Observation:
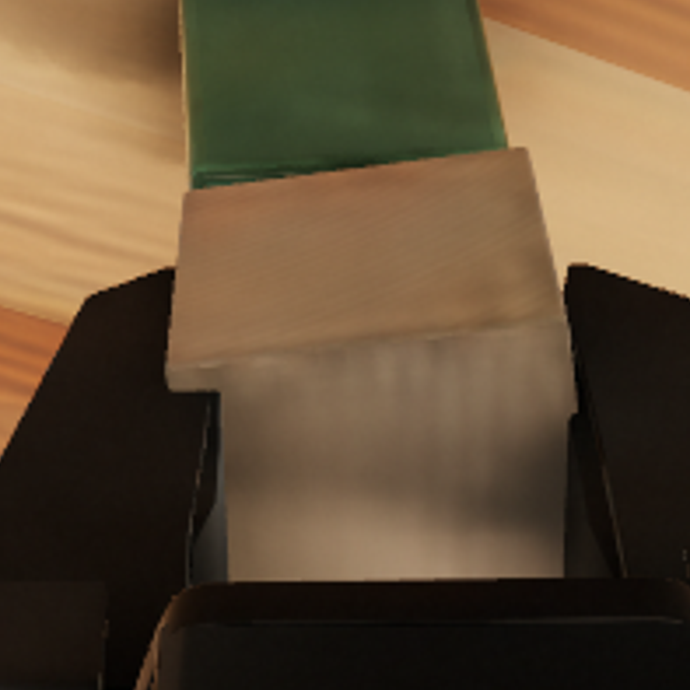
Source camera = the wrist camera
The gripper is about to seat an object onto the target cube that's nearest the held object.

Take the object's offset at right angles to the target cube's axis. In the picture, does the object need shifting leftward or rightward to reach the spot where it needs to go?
It needs shifting leftward.

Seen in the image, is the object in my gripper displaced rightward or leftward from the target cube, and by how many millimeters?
Rightward, 2.0 mm

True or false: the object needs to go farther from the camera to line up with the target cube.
True

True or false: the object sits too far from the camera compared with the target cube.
False

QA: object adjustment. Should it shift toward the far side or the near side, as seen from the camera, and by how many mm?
Far side, 4.8 mm

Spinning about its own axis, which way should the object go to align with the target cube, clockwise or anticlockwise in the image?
It should go clockwise.

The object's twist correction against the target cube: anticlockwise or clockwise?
The twist correction is clockwise.

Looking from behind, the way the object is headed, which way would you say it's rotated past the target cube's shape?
Counterclockwise.

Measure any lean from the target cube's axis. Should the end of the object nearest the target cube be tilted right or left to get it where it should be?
left

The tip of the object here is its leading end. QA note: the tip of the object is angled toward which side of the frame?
Right

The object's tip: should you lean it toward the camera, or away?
toward

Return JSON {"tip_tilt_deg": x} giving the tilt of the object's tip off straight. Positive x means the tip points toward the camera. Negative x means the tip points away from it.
{"tip_tilt_deg": -19.5}
